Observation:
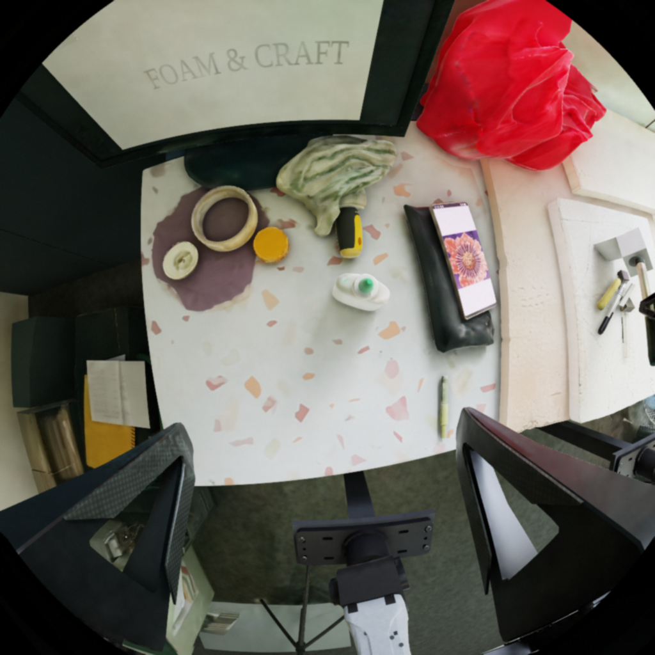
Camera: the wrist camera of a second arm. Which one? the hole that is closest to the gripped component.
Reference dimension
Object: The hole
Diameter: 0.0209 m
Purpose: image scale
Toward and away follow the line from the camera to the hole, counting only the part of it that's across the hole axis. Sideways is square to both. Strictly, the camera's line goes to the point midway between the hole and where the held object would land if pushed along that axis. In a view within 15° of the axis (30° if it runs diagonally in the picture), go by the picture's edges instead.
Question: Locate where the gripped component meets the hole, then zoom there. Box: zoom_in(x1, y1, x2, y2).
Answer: zoom_in(555, 220, 655, 320)
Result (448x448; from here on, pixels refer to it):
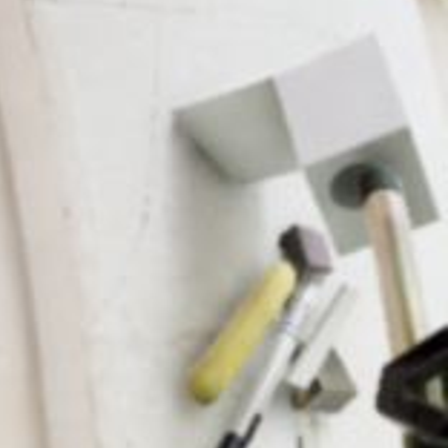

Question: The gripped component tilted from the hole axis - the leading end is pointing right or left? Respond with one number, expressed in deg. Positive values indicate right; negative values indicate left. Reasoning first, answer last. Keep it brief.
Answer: Leading end at (377, 177)
50 mm back along its center line: (405, 309)
If it were straight, that would be at (414, 307)
The difference has a component of 9.4 px left
At about 2.97 px/mm, that's 9.4 / 2.97 = 3.2 mm
Its back end leans asin(3.2 / 50) = 4° that way, so its leading end points right
Final answer: +4

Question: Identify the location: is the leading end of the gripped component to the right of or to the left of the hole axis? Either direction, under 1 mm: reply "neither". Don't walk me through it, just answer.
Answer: Right

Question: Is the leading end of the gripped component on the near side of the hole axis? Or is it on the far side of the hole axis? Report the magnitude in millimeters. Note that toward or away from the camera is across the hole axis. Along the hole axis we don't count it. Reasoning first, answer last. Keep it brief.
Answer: Leading end at (377, 177), hole at (357, 186)
Gap along the axis ≈ 4.2 mm
Pushed straight in, it lands at (374, 168)
Its miss has a component of 11.8 px to the near side
Scale that way ≈ 2.15 px/mm
Offset = 11.8 / 2.15 = 5.5 mm
Final answer: 5.5 mm to the near side
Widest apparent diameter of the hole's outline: 57 px
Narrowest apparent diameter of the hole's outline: 44 px
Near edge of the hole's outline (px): (350, 164)
